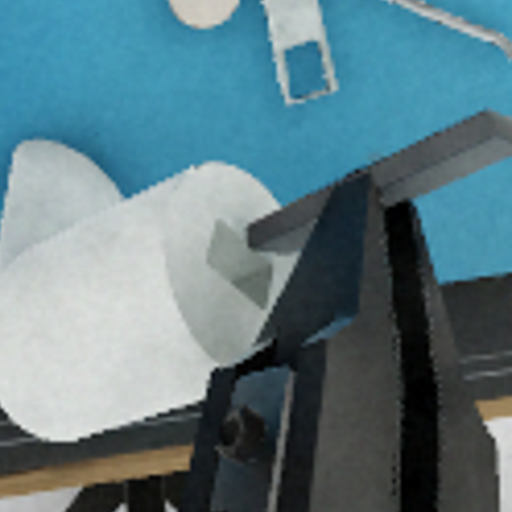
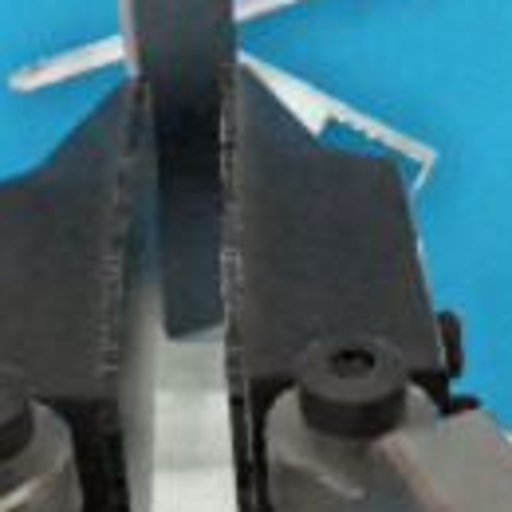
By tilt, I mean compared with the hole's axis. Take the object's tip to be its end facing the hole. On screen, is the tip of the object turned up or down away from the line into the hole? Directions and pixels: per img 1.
down
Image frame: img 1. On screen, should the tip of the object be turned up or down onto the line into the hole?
up
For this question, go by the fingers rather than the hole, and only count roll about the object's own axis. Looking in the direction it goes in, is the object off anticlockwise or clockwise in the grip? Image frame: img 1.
anticlockwise
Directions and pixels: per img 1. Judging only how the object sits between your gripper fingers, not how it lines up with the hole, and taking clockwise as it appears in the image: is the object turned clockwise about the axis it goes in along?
No
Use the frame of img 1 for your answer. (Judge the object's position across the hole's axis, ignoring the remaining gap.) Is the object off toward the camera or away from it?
away
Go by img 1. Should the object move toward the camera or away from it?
toward
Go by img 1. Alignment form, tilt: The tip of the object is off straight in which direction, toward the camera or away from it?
The tip is off straight by 3° away from the camera.
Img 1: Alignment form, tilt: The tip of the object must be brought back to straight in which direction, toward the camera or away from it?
The tip must be brought back 3° toward the camera.
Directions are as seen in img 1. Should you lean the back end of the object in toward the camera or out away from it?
away
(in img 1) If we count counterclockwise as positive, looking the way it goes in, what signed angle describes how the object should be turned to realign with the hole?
-26°
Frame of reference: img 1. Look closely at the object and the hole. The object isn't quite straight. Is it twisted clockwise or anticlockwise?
anticlockwise
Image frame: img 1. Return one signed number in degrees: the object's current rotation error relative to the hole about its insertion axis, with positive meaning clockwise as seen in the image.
-26
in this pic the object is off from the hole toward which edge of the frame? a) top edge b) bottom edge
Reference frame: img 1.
a
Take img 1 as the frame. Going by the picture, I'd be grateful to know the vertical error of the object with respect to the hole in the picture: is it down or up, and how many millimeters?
Up, 2 mm
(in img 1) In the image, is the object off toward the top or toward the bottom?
Top
